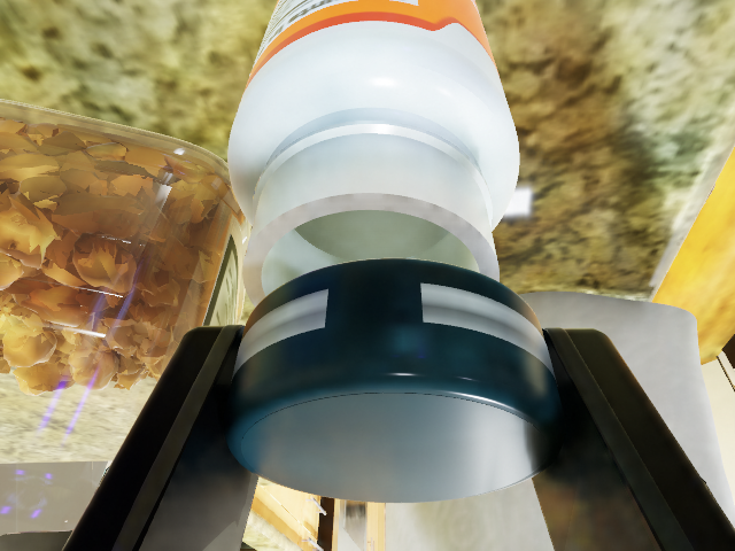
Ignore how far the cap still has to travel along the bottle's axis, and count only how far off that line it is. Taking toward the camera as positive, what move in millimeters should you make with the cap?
1.9 mm
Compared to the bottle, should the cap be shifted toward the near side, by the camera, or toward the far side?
Toward the near side, 1.9 mm.
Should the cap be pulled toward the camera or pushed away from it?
pulled
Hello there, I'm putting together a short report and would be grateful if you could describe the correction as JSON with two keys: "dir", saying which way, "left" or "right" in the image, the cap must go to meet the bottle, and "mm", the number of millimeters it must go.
{"dir": "left", "mm": 2.9}
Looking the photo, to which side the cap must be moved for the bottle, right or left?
Left
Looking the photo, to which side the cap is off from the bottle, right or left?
Right
